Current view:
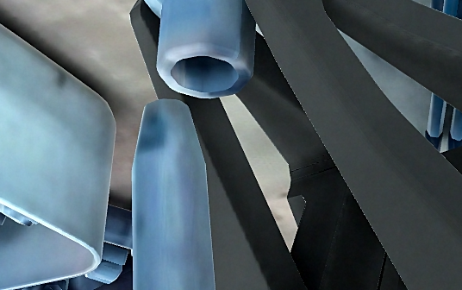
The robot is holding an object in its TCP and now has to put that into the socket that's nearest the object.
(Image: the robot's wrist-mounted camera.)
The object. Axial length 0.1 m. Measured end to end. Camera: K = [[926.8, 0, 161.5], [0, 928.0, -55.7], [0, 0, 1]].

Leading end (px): (166,110)
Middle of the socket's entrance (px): (204,74)
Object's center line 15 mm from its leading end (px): (170,208)
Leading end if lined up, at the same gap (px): (201,128)
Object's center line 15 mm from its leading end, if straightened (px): (157,207)
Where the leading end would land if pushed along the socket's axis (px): (170,56)

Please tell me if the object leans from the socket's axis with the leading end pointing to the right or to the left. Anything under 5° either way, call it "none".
Left

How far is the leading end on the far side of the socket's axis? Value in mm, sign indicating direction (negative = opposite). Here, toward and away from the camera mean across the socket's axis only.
-4.4
